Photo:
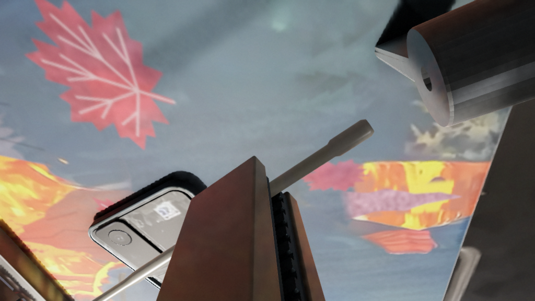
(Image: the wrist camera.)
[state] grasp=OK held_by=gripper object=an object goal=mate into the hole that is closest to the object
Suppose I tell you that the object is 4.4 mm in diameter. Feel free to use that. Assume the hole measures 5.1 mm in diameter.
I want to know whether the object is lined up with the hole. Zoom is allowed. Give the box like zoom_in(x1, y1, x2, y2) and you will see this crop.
zoom_in(210, 10, 440, 240)
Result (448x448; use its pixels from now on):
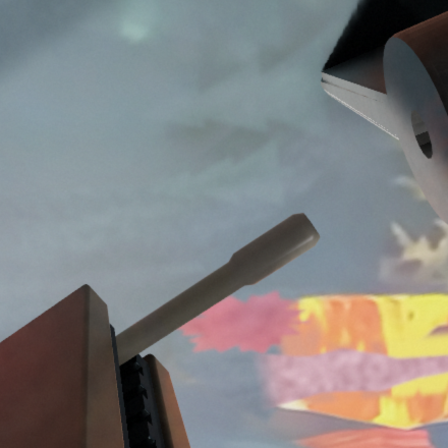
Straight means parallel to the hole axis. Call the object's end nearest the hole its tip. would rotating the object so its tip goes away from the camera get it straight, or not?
no
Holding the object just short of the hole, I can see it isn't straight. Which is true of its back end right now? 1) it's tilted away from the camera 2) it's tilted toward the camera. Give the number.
2
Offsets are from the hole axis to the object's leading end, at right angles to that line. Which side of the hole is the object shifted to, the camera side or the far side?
The far side, 6 mm.
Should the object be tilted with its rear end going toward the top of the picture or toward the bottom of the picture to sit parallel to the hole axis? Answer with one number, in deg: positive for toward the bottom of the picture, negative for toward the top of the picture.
-14
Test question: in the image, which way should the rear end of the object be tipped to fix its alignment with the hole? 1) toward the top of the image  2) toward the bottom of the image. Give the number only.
1
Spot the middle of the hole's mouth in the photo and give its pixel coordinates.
(421, 134)
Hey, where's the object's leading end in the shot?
(311, 224)
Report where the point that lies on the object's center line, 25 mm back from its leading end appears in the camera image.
(133, 340)
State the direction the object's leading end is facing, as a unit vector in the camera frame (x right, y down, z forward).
[0.80, -0.55, -0.24]
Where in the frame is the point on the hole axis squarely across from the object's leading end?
(298, 181)
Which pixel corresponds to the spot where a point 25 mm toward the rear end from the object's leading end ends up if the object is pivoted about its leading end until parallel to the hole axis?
(112, 295)
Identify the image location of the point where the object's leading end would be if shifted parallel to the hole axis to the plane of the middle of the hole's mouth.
(424, 184)
